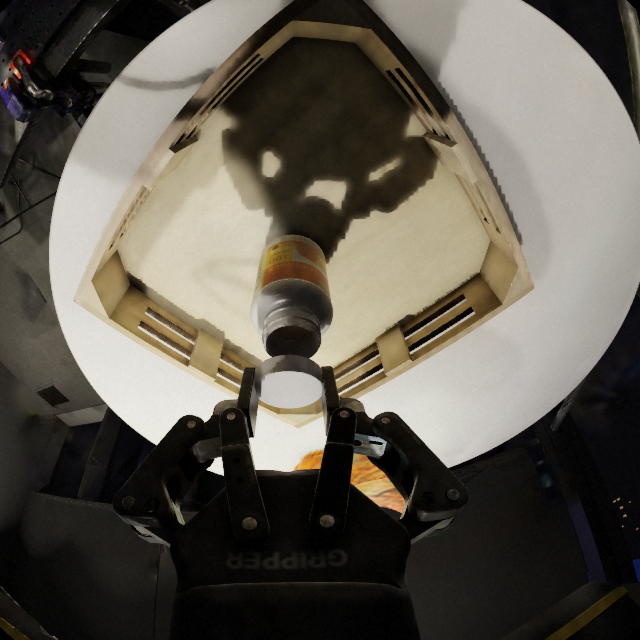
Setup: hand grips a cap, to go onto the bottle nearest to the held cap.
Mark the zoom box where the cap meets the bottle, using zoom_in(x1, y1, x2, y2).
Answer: zoom_in(240, 290, 350, 400)
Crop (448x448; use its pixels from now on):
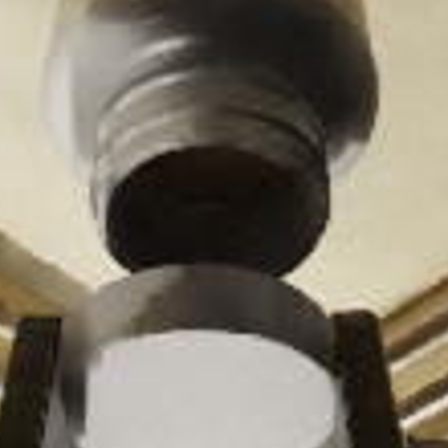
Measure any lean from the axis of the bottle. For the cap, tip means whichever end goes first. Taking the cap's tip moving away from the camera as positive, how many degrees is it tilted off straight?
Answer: -3°
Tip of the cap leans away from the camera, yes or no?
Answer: No
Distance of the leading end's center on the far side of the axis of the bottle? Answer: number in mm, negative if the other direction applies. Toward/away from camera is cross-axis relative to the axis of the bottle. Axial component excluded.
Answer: 8.0
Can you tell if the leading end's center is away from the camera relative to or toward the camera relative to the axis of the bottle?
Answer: Away
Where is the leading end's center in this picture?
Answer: x=198, y=351
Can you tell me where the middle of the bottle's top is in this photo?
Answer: x=210, y=223
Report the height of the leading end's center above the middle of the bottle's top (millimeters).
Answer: 18.4 mm
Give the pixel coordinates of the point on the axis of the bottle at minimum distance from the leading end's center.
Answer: x=210, y=316
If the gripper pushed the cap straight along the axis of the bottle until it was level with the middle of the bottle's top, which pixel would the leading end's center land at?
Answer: x=199, y=258
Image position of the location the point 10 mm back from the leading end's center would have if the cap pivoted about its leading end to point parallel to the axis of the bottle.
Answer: x=198, y=406
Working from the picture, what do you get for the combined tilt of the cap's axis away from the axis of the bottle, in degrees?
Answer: 3 degrees
